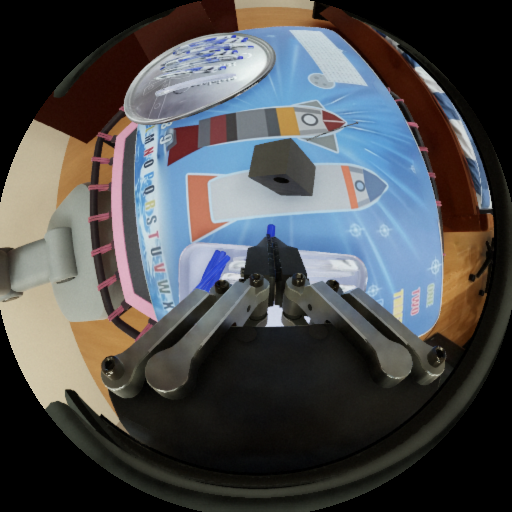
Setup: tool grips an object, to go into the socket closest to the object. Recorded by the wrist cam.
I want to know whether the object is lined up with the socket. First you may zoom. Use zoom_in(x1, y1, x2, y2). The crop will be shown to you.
zoom_in(220, 150, 320, 250)
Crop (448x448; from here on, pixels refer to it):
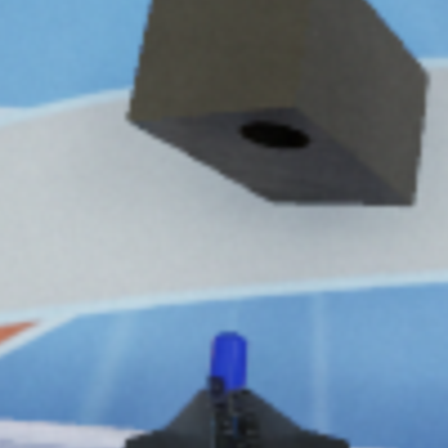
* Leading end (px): [230, 333]
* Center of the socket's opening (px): [274, 136]
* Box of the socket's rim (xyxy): [239, 122, 310, 149]
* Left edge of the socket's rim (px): [238, 130]
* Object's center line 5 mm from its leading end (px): [228, 363]
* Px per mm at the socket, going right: 5.8
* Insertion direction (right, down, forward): [0.17, -0.98, -0.09]
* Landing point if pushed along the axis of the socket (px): [264, 131]
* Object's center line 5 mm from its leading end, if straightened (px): [225, 363]
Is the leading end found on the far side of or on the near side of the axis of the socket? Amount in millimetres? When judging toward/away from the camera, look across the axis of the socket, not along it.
Can't tell exactly from this view: somewhere between 9.0 mm to the near side and 2.0 mm to the far side. I'd look again from closer, or from another side.
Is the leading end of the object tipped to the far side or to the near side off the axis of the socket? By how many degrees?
Hard to tell from this view: probably between 12.0° to the near side and 17.0° to the far side. A closer look or another angle would help.
